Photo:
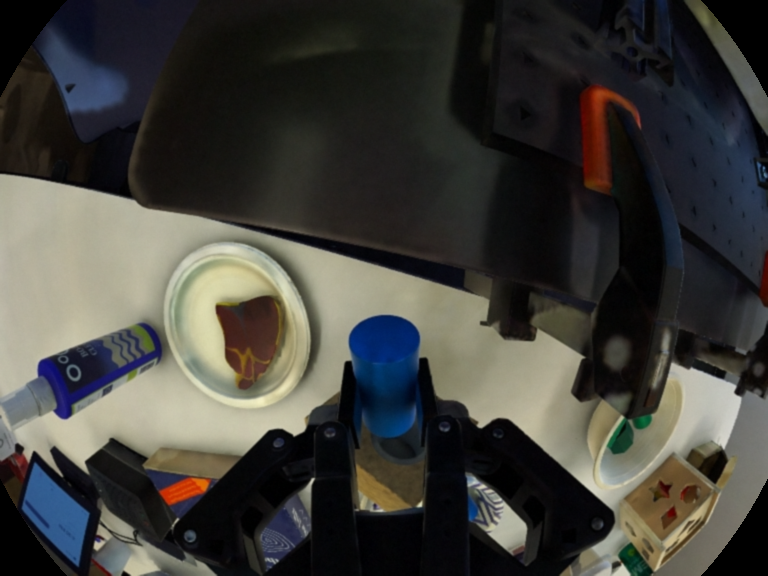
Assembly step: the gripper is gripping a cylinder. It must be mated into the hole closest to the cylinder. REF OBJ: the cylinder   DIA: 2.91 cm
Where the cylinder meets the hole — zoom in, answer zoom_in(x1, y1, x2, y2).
zoom_in(290, 330, 470, 510)
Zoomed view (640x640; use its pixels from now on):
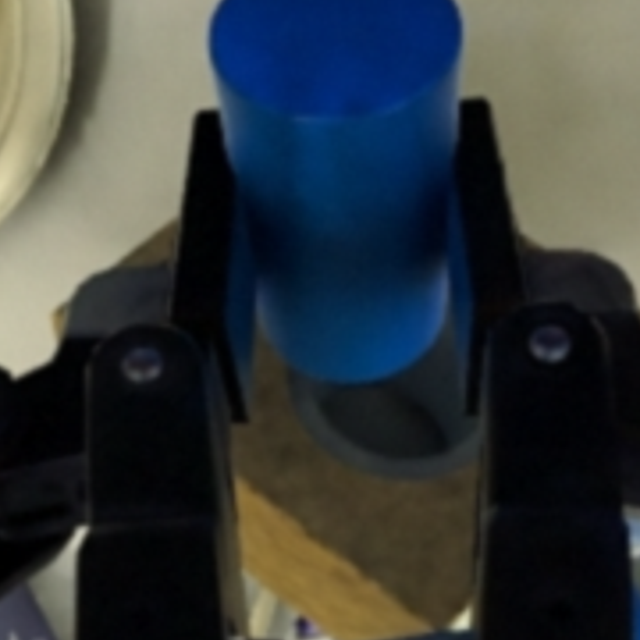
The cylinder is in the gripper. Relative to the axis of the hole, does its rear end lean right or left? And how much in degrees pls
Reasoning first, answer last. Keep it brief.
Leading end at [351, 303]
50 mm back along its center line: [336, 84]
If it were straight, that would be at [402, 88]
The difference has a component of 64.7 px left
At about 8.36 px/mm, that's 64.7 / 8.36 = 7.7 mm
Its rear end leans asin(7.7 / 50) = 9° that way, so its leading end points right
=> Left, 9 deg
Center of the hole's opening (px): [402, 377]
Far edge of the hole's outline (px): [422, 303]
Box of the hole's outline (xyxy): [310, 300, 492, 459]
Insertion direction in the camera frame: [-0.11, 0.82, 0.56]
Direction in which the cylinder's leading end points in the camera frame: [0.05, 0.83, 0.56]
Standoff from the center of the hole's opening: 20.7 mm
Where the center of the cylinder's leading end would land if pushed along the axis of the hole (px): [337, 363]
